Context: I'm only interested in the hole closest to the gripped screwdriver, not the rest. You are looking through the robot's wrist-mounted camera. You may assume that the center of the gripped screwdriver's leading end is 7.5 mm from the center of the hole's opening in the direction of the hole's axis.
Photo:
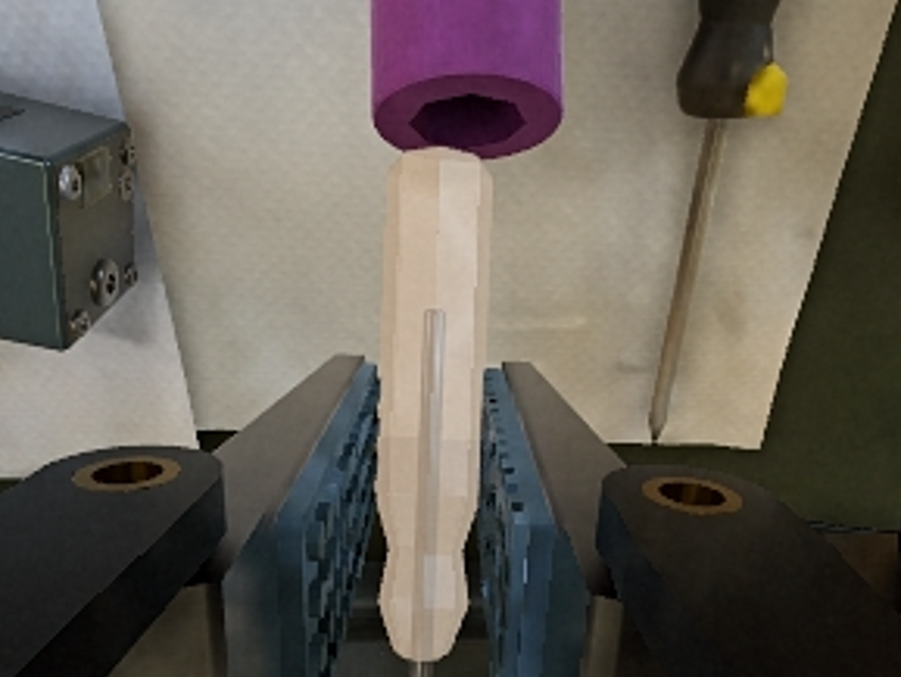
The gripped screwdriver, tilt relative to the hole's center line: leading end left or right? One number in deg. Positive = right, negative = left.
3

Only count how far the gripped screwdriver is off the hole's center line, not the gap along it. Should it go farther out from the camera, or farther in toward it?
Farther out from the camera, 2.7 mm.

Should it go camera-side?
No.

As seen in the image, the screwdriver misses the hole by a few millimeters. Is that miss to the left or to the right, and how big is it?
To the left, 4.2 mm

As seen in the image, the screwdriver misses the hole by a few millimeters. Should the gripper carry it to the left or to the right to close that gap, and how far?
To the right, 4.2 mm

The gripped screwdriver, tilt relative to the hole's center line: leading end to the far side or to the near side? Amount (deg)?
Far side, 1 deg
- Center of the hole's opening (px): (467, 123)
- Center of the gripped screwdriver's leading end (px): (440, 165)
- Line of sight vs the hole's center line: 65 deg
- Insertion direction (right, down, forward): [-0.02, -1.00, -0.01]
